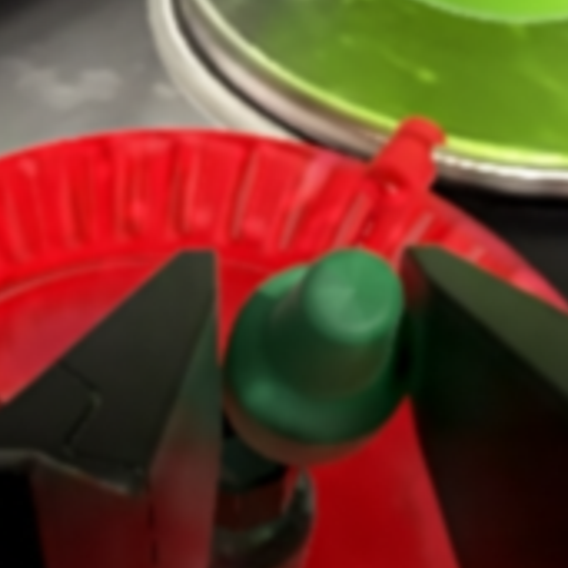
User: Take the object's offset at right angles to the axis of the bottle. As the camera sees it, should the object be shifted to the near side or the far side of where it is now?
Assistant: the near side
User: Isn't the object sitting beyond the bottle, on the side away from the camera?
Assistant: Yes
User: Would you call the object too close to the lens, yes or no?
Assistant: No
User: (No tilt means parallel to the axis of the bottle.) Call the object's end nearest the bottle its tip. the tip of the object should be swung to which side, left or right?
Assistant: right
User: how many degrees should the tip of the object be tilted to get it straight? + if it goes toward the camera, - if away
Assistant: +17°
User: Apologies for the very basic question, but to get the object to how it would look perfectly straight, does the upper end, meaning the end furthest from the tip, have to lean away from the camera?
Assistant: Yes
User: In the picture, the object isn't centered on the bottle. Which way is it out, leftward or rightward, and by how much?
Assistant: Rightward, 8.3 mm
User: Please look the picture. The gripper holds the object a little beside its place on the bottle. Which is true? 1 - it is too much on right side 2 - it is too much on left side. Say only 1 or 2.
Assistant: 1
